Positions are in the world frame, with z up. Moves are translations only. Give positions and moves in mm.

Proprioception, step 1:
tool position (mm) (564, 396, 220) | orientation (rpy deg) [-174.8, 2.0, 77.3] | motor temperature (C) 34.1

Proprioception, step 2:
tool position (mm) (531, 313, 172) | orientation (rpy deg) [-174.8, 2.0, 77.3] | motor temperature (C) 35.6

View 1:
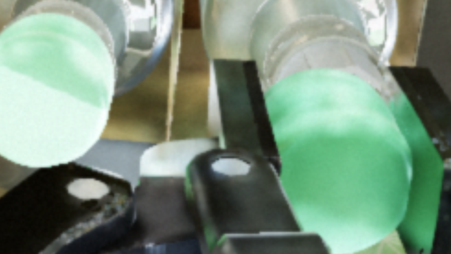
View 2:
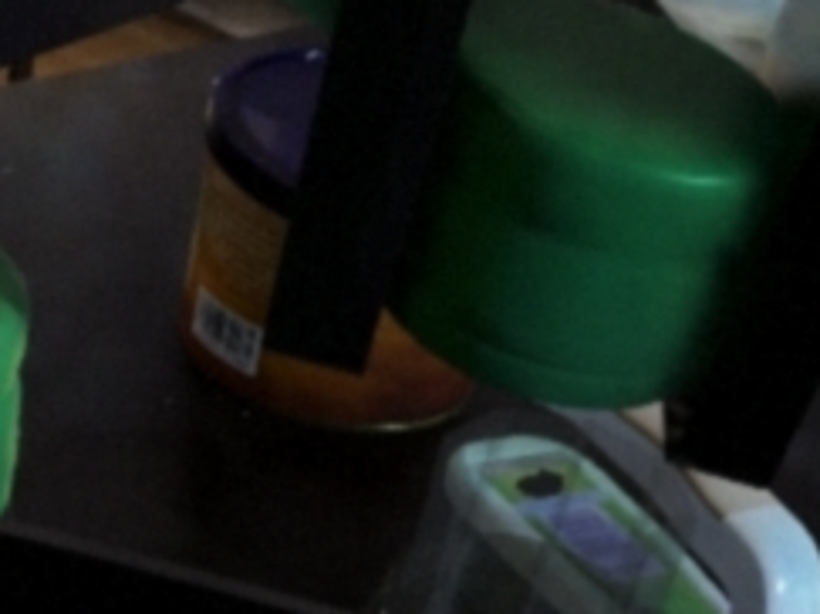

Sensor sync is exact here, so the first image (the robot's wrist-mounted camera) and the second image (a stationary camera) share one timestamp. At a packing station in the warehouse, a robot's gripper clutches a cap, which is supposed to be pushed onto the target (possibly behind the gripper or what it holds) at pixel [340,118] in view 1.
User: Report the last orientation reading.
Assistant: [-174.8, 2.0, 77.3]
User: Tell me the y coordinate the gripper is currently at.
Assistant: 313 mm
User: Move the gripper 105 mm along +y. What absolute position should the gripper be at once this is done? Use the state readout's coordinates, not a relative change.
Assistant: (531, 418, 172)
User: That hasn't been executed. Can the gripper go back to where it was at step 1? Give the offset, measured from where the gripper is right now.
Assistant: (33, 83, 48)
